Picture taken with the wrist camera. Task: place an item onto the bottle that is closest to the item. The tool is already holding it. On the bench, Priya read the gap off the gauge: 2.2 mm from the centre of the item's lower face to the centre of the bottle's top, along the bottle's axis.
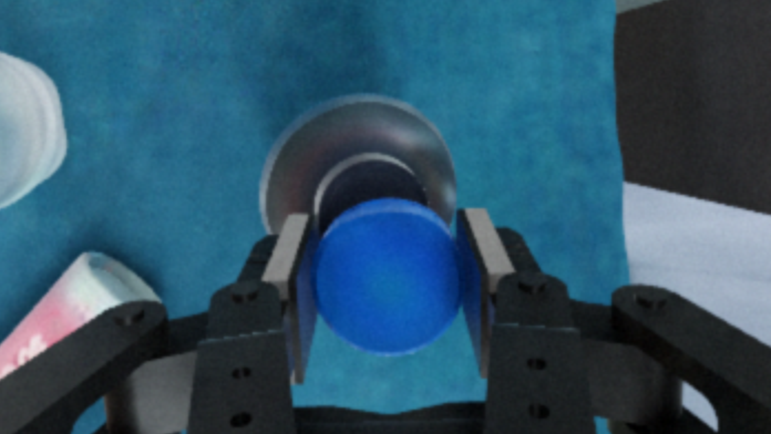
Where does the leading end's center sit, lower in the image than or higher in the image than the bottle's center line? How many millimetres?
11.1 mm lower
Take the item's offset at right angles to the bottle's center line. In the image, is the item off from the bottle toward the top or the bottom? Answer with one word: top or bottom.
bottom
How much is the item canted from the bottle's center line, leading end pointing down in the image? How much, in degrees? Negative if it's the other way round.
-1.4
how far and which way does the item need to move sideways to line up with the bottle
2.7 mm left
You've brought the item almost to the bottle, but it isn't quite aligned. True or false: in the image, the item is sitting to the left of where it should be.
False
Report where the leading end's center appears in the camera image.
(388, 264)
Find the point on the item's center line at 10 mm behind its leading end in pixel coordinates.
(388, 277)
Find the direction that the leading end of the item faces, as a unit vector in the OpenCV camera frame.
[0.00, -0.02, 1.00]
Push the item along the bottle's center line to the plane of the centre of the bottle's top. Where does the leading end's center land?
(386, 262)
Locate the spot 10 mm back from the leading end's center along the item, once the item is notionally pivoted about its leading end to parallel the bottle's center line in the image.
(394, 276)
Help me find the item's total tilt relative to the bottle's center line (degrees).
7.1
